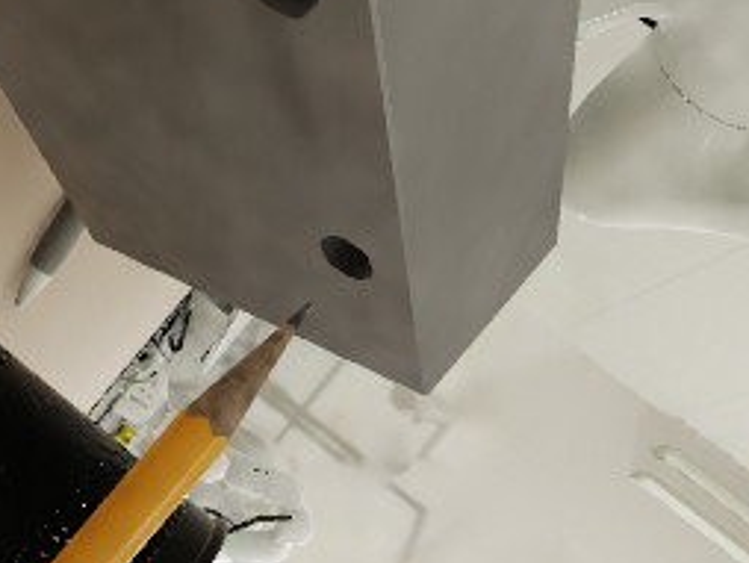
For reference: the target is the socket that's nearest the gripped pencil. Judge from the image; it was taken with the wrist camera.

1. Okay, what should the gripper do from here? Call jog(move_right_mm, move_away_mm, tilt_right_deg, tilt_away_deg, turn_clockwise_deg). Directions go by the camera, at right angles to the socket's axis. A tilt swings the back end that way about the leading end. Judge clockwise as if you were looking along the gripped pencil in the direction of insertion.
jog(-0.2, 2.7, 0, 0, 0)
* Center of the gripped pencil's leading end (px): (310,303)
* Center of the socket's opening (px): (346,258)
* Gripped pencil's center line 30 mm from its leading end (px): (150,491)
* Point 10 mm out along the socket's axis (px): (293,320)
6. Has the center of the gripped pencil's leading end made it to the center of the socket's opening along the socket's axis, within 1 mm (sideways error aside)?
No
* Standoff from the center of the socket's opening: 8 mm
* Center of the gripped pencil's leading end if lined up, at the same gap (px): (302,309)
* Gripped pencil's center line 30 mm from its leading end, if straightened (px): (150,492)
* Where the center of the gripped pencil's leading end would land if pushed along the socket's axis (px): (354,250)
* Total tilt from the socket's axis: 0 deg
